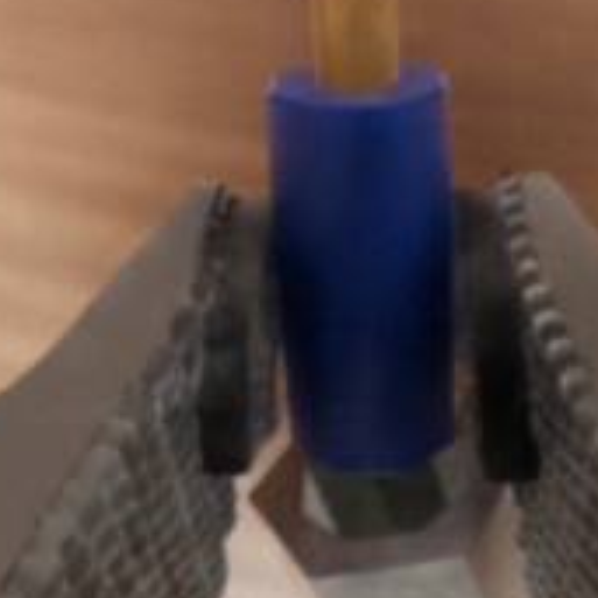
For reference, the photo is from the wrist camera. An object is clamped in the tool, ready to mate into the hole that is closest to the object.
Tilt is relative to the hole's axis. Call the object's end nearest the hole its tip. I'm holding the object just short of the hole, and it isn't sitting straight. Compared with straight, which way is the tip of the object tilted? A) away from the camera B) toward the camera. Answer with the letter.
B

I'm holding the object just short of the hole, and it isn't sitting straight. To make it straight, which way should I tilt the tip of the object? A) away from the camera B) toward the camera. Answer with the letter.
A

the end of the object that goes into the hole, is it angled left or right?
left

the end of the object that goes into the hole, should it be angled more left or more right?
right

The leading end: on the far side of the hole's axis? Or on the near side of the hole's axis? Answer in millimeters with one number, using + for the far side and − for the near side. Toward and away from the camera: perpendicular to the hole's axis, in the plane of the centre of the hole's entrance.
0.1
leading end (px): [373, 432]
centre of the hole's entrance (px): [384, 476]
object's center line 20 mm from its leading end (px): [364, 251]
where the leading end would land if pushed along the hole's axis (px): [389, 474]
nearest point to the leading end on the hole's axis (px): [368, 434]
